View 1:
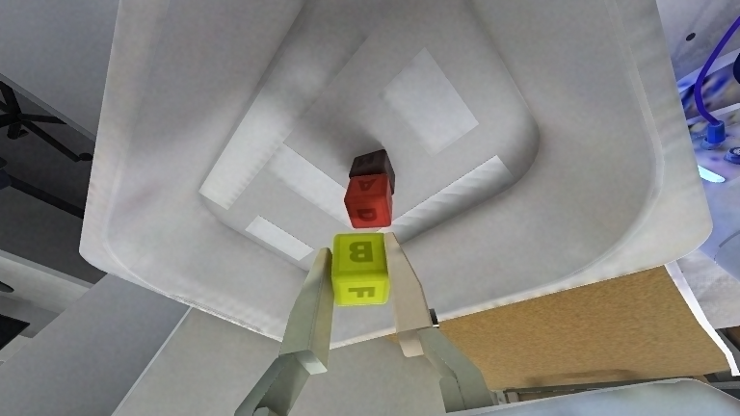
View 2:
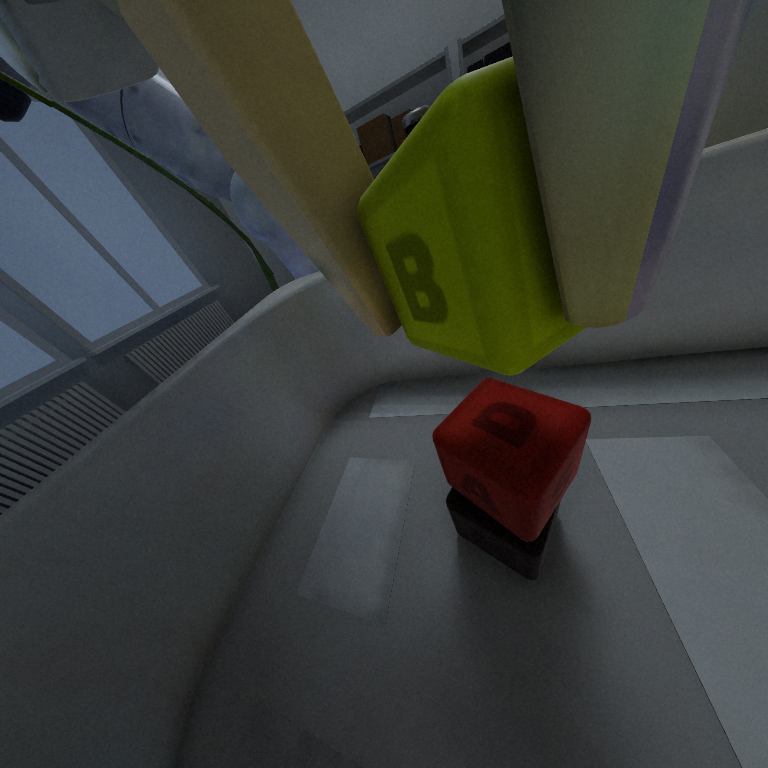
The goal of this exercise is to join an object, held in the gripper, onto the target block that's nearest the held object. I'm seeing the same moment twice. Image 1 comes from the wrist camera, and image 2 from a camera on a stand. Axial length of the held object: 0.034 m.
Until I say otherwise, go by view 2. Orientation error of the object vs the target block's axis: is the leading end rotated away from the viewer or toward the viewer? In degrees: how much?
7° toward
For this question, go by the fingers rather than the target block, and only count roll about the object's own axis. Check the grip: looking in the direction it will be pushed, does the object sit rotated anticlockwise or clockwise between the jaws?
It sits rotated clockwise between the jaws.
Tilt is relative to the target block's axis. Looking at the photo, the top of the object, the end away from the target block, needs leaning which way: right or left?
right
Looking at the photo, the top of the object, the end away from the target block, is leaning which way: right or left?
left
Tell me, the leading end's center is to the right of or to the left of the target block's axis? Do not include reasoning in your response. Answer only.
right
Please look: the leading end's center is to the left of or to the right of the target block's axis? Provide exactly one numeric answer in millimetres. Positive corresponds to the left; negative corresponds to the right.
-1.6
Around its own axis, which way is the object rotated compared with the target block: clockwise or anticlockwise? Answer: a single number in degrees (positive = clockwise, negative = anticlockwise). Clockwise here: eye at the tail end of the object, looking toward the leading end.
+13
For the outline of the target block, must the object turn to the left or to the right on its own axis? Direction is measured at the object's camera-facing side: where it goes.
right
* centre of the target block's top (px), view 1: x=367, y=215
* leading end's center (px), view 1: x=359, y=247
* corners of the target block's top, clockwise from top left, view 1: x=343, y=201, x=384, y=197, x=390, y=227, x=353, y=229
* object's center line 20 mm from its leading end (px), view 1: x=361, y=272
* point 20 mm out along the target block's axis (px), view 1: x=364, y=233
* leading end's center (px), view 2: x=507, y=324
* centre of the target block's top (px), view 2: x=504, y=420
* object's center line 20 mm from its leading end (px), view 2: x=487, y=224
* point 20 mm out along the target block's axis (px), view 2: x=501, y=369
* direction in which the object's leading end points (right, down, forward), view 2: [0.40, 0.80, 0.44]
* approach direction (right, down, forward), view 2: [0.32, 0.74, 0.59]
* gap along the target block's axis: 33.3 mm
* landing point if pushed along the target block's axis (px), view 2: x=510, y=422
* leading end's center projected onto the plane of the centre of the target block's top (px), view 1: x=365, y=215
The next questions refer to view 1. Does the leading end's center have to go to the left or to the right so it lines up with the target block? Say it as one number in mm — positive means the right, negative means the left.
+1.6
